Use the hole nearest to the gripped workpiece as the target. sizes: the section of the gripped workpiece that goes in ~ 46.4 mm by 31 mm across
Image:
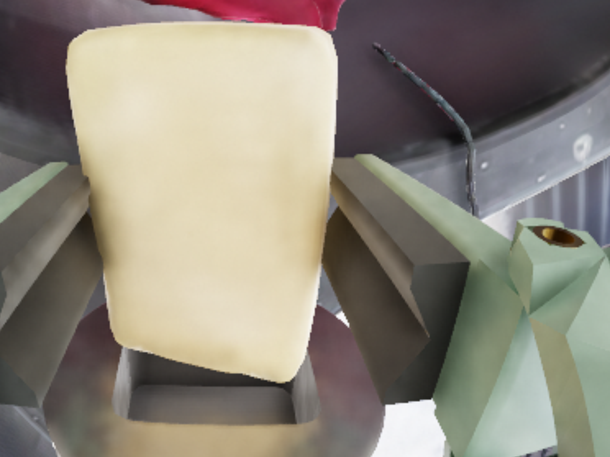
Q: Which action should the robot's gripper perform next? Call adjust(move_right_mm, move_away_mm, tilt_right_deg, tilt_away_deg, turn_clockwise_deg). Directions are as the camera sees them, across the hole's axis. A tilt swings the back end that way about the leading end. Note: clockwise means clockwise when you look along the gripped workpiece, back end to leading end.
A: adjust(0.4, -9.9, 3, 0, -19)

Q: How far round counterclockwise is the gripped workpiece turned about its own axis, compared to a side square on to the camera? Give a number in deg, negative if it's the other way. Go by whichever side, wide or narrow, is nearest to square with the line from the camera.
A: -18

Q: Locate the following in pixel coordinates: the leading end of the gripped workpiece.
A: (216, 333)

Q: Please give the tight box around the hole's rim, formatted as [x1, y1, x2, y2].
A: [106, 326, 325, 422]

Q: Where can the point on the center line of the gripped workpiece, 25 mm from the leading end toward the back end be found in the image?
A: (215, 247)

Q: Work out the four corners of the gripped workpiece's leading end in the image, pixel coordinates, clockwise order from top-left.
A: (160, 288), (309, 314), (291, 389), (116, 349)

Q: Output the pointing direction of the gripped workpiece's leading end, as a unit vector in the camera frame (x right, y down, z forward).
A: [0.04, 0.89, 0.45]

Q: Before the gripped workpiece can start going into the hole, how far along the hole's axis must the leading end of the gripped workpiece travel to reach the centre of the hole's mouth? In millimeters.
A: 3.9 mm

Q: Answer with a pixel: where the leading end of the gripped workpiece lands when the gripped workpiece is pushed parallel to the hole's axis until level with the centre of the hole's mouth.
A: (216, 344)

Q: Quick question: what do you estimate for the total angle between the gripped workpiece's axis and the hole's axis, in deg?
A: 3°
